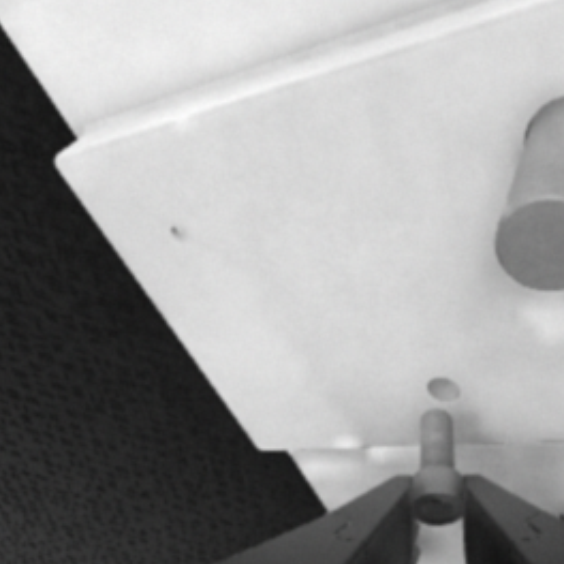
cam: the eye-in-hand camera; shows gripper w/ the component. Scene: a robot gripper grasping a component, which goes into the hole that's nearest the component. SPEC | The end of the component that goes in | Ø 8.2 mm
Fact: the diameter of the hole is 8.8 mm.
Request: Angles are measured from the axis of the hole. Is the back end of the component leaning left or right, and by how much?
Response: Right, 14°

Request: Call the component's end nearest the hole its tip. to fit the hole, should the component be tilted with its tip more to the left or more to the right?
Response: right

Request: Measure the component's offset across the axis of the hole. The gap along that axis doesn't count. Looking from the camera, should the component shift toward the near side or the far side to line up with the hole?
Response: Far side

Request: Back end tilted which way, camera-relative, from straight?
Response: Toward the camera.

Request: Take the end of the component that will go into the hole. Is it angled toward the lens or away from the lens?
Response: Away from the lens

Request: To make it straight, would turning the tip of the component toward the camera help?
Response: Yes
